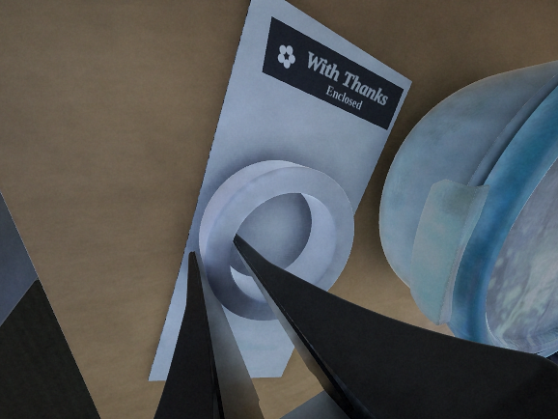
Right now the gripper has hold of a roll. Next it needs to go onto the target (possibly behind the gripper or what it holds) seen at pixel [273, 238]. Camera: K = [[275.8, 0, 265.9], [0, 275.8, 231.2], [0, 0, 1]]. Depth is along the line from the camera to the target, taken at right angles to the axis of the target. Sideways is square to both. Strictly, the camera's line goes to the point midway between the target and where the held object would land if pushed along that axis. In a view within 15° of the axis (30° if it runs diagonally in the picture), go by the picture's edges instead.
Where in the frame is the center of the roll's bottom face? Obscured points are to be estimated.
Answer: (268, 232)

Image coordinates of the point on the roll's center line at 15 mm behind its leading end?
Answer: (278, 243)

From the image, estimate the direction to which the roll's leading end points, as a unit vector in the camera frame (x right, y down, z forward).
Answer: [-0.34, -0.36, 0.87]

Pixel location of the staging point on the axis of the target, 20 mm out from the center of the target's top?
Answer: (287, 253)

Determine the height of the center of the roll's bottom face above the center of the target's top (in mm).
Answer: 9

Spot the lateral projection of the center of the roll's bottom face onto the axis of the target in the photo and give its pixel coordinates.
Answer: (279, 245)

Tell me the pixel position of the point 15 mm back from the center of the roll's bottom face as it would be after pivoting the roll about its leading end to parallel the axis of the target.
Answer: (278, 243)

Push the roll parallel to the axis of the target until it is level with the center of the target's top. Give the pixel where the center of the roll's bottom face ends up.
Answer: (263, 226)

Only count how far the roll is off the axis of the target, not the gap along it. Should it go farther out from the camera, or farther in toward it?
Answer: Farther out from the camera, 11 mm.

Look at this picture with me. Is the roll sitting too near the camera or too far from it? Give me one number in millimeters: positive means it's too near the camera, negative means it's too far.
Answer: +11 mm
